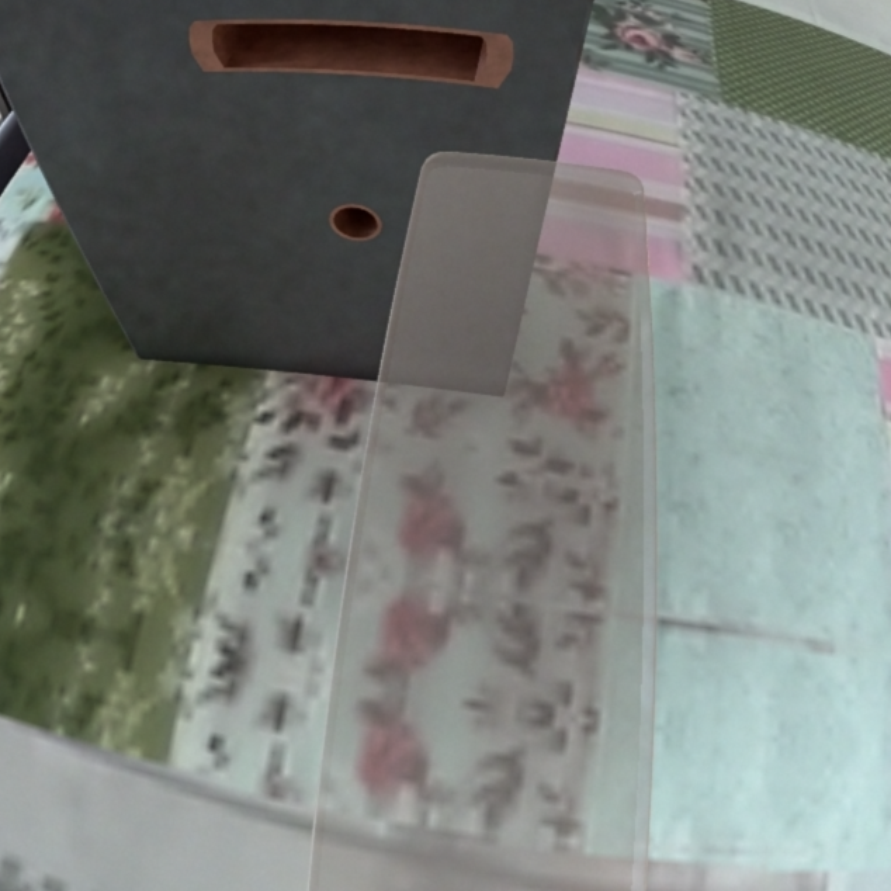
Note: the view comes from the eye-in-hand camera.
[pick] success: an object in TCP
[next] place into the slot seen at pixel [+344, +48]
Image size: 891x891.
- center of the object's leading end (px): (534, 163)
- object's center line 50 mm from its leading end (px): (509, 503)
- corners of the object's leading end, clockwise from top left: (428, 147), (640, 170), (636, 182), (428, 160)
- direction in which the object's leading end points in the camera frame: [0.08, -0.94, 0.34]
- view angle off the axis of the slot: 35 degrees
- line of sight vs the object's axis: 41 degrees
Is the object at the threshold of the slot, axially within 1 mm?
yes
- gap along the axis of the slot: 0 mm
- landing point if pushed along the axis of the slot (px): (534, 161)
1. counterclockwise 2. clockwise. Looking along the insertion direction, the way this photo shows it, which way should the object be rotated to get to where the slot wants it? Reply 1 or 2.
2
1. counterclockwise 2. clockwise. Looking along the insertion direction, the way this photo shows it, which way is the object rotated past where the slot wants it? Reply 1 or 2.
1
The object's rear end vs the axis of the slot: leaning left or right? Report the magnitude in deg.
right, 1 degree
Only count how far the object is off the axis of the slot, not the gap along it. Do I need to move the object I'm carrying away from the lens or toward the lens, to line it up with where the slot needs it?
I need to move it toward the lens.
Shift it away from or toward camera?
Toward
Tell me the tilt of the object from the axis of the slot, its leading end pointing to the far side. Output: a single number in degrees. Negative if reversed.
-1
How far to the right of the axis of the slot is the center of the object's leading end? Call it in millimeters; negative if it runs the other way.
+27
